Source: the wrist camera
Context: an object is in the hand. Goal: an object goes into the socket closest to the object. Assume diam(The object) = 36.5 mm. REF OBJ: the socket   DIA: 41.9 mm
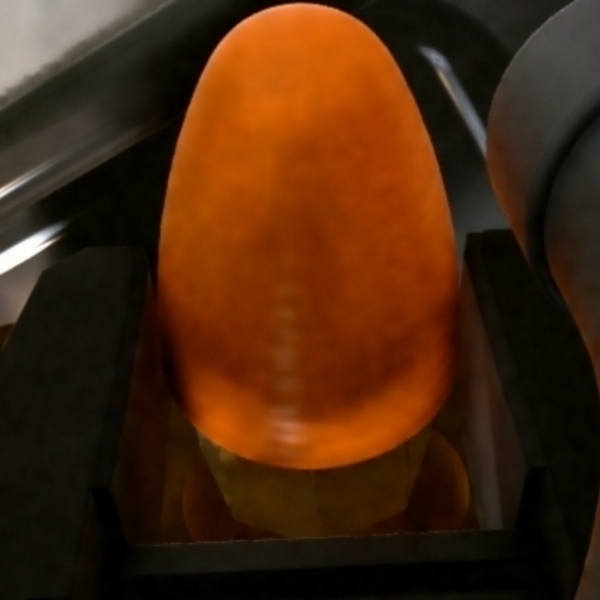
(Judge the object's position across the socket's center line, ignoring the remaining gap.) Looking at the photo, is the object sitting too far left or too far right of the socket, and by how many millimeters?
Too far left, 1 mm
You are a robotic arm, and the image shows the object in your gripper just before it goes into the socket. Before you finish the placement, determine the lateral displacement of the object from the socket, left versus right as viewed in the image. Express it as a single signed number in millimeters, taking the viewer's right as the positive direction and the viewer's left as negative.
-1 mm
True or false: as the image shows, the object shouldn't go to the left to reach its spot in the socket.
True
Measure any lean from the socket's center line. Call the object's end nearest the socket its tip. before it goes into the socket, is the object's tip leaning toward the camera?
no
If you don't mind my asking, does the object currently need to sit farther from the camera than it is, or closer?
farther
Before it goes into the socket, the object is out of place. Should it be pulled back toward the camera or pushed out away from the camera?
Pushed out
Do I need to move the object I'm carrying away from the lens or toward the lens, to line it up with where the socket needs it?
I need to move it away from the lens.
